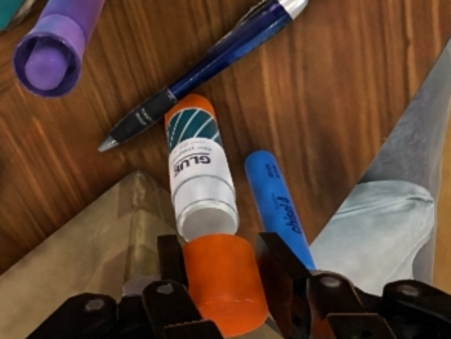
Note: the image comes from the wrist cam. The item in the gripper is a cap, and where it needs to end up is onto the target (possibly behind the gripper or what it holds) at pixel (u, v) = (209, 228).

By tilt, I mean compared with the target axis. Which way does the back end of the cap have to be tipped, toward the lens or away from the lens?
Toward the lens
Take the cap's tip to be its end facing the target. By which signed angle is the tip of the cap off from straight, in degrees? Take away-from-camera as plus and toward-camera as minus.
-12.5°
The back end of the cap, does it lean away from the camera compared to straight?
Yes
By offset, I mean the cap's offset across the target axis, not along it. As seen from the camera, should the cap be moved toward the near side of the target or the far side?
far
